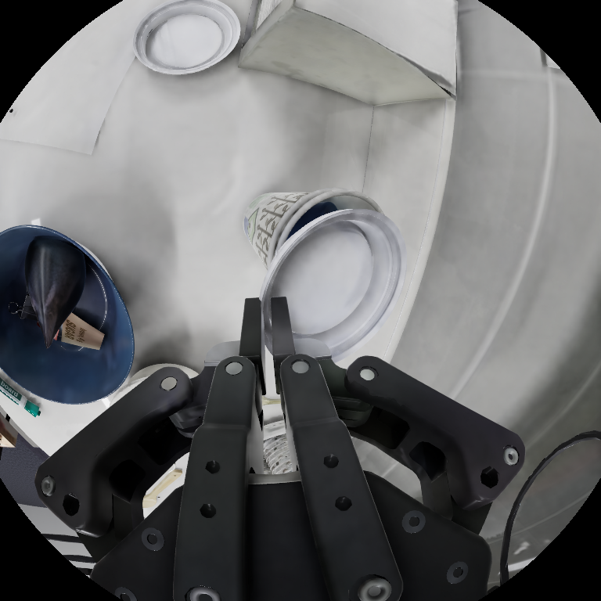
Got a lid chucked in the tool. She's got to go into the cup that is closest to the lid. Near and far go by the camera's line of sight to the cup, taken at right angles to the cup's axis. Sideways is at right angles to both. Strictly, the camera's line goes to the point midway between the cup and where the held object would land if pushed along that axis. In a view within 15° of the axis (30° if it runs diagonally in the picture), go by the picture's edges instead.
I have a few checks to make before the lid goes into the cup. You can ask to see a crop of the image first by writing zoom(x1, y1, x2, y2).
zoom(140, 120, 420, 400)
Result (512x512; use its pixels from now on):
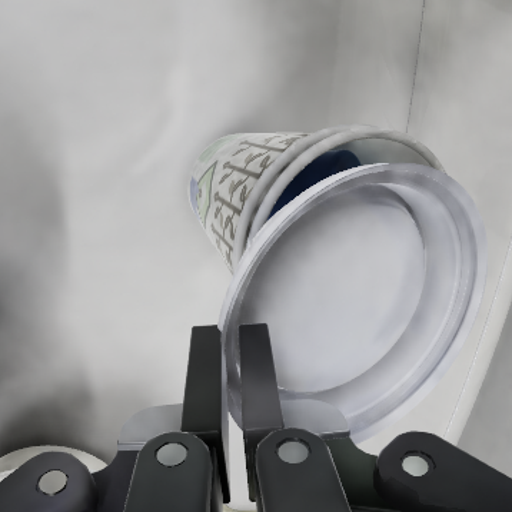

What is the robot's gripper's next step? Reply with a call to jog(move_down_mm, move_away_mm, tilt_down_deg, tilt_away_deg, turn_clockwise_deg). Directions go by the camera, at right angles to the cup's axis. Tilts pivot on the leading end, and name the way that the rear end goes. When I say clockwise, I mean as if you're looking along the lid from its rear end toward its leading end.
jog(-15.7, 12.5, 0, -1, 0)
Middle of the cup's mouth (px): [368, 259]
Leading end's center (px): [337, 297]
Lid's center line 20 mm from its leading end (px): [377, 329]
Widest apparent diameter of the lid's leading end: 237 px
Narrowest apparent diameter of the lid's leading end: 176 px
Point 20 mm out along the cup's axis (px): [405, 282]
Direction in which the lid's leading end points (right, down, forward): [-0.47, -0.49, 0.73]
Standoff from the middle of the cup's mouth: 11.5 mm
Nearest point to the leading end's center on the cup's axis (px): [389, 272]
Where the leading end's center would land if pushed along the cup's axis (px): [318, 282]
